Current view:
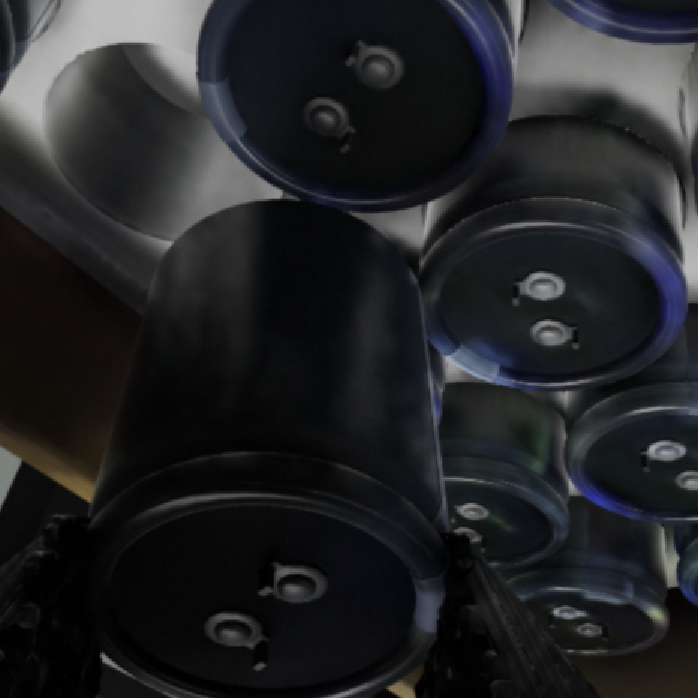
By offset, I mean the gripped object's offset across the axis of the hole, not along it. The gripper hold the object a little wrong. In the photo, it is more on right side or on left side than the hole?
Right side
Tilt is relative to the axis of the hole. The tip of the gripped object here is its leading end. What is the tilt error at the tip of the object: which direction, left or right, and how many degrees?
Left, 5°
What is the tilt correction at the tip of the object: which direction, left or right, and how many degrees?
Right, 5°
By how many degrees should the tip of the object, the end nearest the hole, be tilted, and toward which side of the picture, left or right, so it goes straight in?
5° to the right
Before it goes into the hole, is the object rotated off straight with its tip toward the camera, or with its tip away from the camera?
It's rotated with its tip away from the camera.
